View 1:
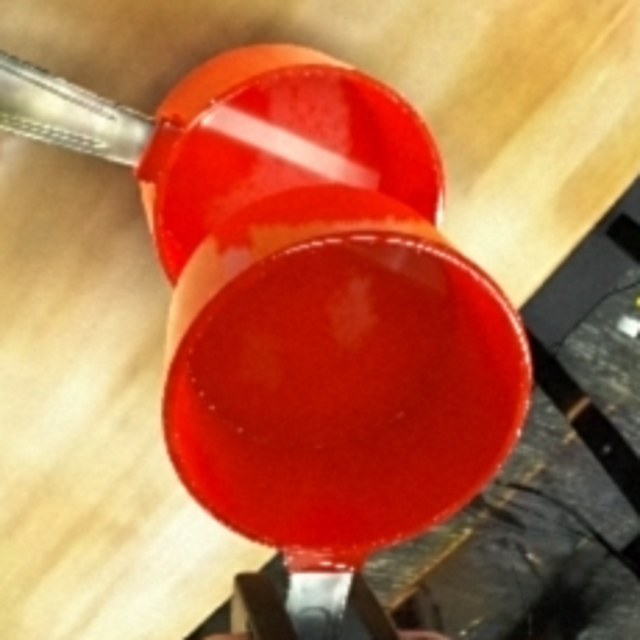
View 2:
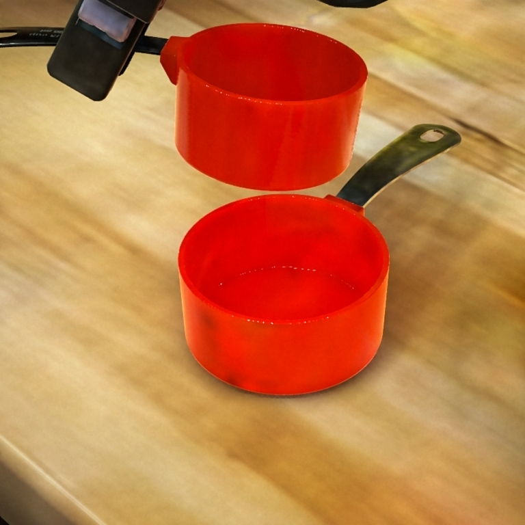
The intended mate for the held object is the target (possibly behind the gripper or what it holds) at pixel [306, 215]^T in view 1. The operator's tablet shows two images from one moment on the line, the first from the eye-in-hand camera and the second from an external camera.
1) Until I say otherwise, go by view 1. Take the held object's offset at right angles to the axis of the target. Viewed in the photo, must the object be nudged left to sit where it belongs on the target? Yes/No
No

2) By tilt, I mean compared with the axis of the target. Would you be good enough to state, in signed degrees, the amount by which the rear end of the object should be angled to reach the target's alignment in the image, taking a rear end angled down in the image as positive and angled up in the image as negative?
+5°

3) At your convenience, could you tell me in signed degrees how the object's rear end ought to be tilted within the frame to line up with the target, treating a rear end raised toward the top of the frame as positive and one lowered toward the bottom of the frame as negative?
-5°

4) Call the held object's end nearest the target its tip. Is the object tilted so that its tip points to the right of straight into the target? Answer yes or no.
yes

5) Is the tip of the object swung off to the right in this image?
Yes.

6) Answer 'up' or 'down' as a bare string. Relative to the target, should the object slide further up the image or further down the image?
up
